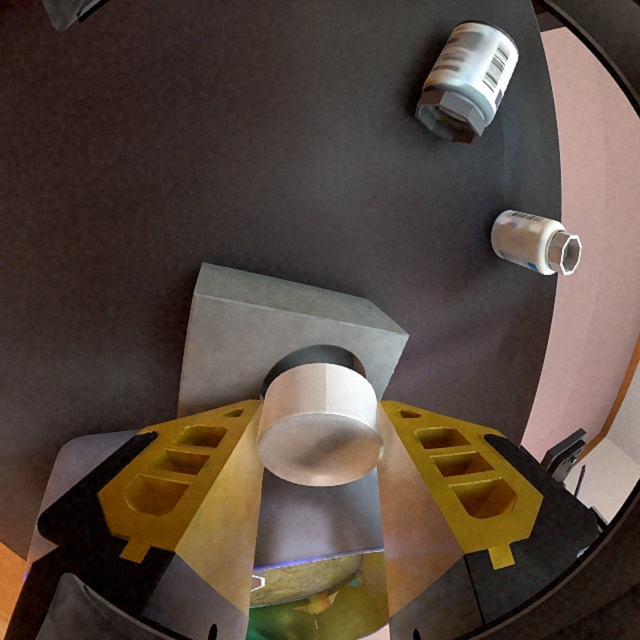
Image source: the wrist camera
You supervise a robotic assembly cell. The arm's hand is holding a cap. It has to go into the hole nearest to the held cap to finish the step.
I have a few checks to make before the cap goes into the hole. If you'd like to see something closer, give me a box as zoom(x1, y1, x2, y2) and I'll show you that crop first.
zoom(200, 290, 410, 500)
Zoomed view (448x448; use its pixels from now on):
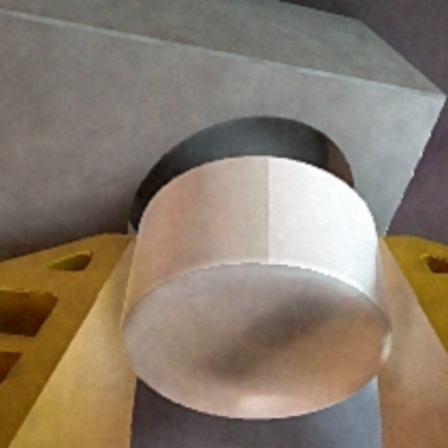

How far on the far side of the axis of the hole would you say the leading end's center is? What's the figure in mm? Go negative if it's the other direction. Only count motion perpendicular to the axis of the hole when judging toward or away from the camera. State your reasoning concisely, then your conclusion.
Leading end at (257, 246), hole at (245, 219)
Gap along the axis ≈ 7.2 mm
Pushed straight in, it lands at (244, 217)
Its miss has a component of 2.6 px to the near side
Scale that way ≈ 4.94 px/mm
Offset = 2.6 / 4.94 = 0.5 mm
Answer: -0.5

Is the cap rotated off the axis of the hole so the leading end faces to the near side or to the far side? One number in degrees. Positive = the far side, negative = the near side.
-1

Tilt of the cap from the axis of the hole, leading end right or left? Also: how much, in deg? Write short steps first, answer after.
Leading end at (257, 246)
10 mm back along its center line: (256, 298)
If it were straight, that would be at (277, 290)
The difference has a component of 22.4 px left
At about 7.39 px/mm, that's 22.4 / 7.39 = 3.0 mm
Its rear end leans asin(3.0 / 10) = 17° that way, so its leading end points right
Answer: Right, 17 degrees
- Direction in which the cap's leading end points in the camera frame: [0.01, -0.51, 0.86]
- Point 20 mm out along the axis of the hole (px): (285, 306)
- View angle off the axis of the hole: 40 degrees
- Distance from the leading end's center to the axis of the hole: 0.5 mm
